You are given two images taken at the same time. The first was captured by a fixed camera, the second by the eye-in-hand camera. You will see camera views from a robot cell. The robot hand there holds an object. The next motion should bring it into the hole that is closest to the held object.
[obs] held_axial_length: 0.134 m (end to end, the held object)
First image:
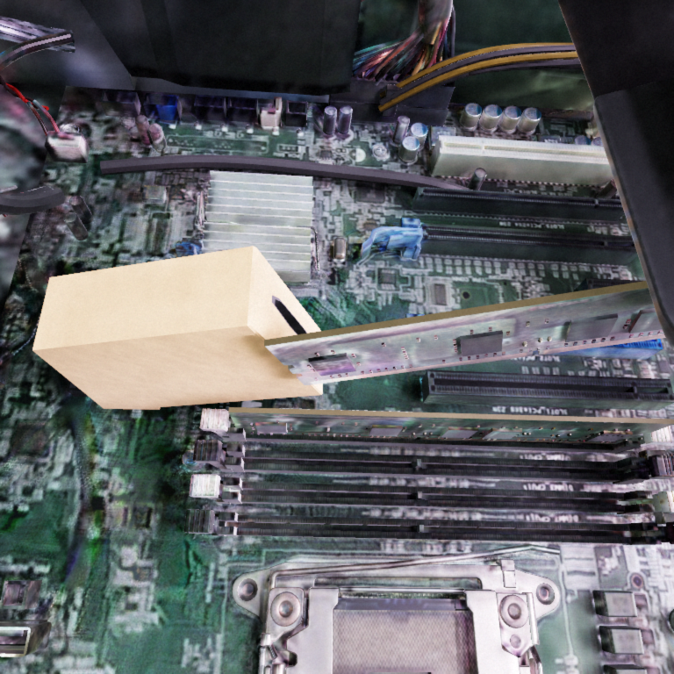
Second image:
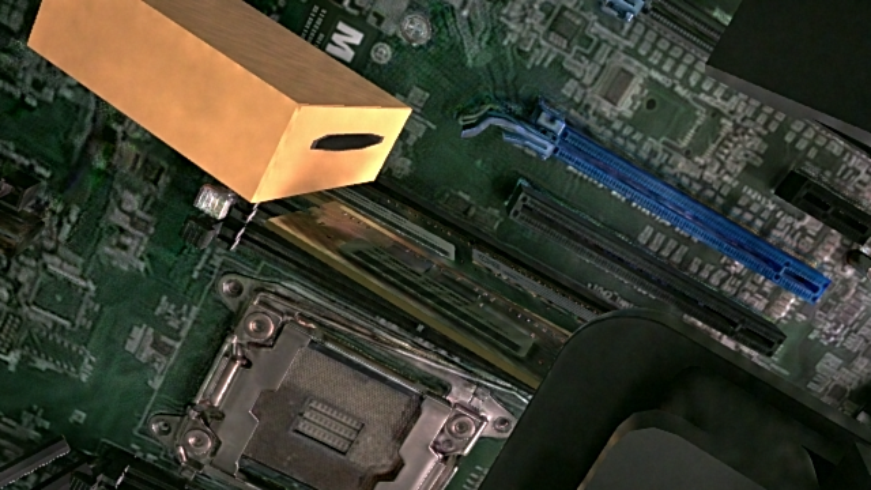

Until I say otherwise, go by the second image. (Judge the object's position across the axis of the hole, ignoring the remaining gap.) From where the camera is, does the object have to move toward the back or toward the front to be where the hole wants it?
back
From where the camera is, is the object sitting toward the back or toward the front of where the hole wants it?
front
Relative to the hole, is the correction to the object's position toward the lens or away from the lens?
Away from the lens
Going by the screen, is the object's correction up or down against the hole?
The correction is up on the screen.
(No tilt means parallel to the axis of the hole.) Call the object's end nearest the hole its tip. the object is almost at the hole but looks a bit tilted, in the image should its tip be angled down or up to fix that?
its tip should be angled up.
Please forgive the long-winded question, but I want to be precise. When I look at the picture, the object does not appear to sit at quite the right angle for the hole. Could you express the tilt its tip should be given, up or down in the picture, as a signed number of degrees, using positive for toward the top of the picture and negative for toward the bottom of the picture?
+4.0°
